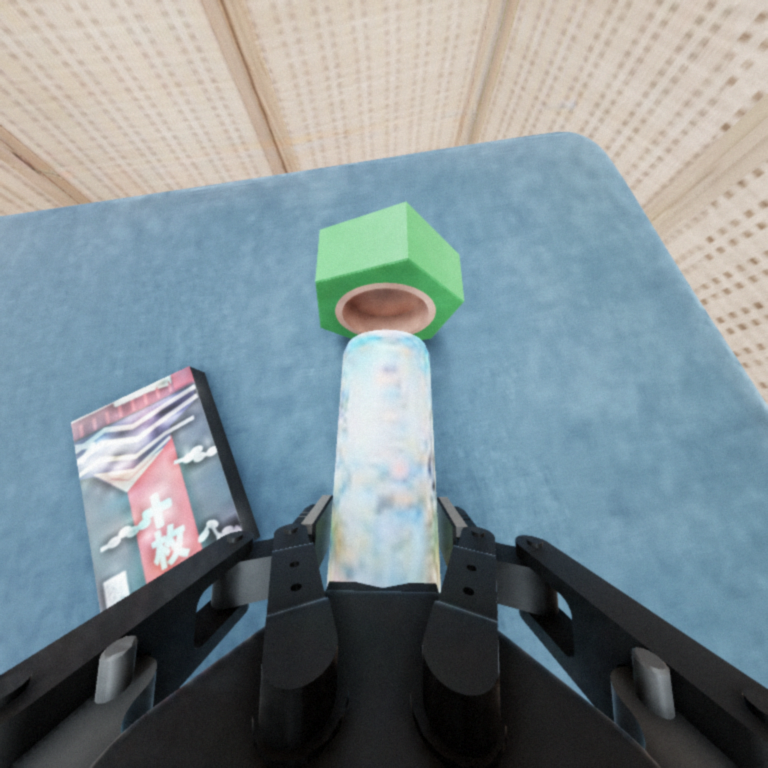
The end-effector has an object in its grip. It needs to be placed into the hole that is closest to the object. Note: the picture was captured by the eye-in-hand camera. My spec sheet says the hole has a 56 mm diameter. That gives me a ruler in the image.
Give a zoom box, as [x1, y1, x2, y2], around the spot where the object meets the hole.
[140, 200, 590, 650]
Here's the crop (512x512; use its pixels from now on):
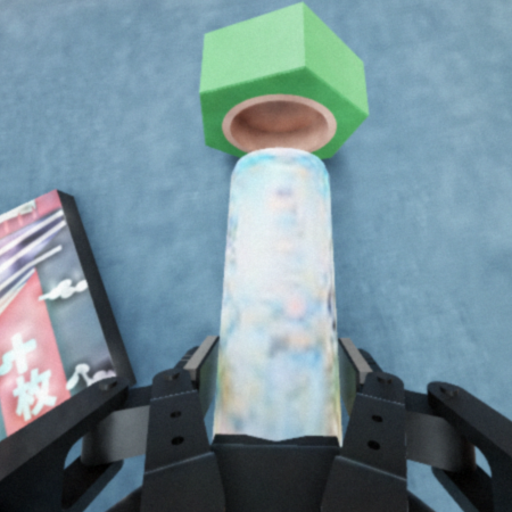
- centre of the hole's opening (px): [279, 132]
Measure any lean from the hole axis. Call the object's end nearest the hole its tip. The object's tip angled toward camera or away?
away
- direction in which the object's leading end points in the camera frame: [0.01, -0.96, 0.30]
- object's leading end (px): [280, 169]
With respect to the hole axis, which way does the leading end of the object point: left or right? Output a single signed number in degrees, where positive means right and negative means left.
1
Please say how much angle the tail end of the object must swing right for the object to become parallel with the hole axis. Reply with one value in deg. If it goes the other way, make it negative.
1
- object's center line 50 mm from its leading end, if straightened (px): [280, 257]
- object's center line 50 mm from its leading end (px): [279, 256]
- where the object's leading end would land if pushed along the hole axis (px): [280, 138]
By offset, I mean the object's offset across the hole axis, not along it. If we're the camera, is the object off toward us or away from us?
away from us
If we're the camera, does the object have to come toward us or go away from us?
toward us
